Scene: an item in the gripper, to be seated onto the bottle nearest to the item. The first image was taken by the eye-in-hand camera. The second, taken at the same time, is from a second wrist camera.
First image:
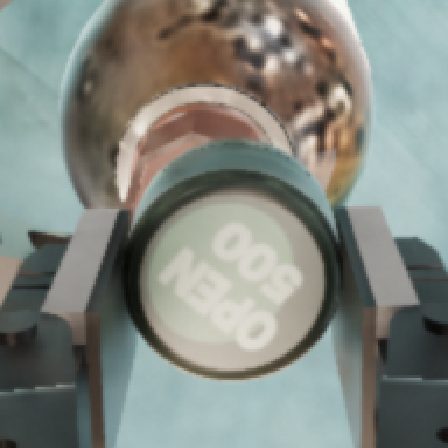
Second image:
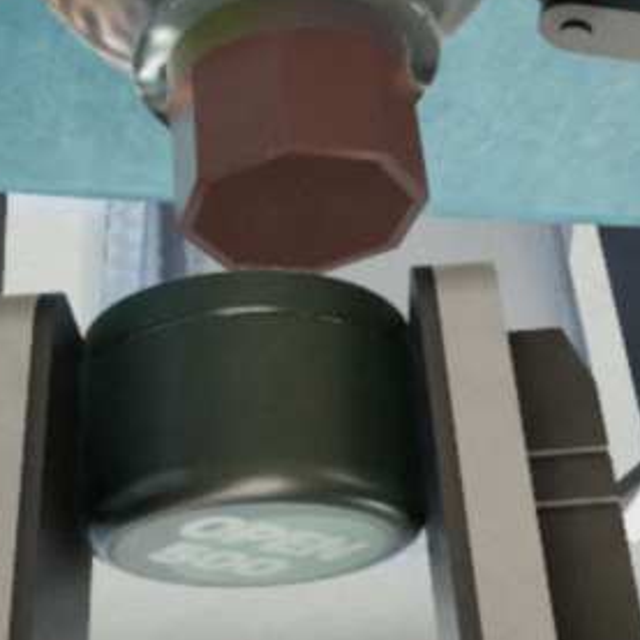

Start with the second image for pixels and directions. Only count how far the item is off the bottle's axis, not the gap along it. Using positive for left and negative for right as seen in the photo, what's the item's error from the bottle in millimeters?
+6.1 mm
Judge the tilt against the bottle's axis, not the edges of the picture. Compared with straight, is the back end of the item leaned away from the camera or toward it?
Away from the camera
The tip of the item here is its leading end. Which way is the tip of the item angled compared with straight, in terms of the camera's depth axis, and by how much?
Toward the camera, 2°
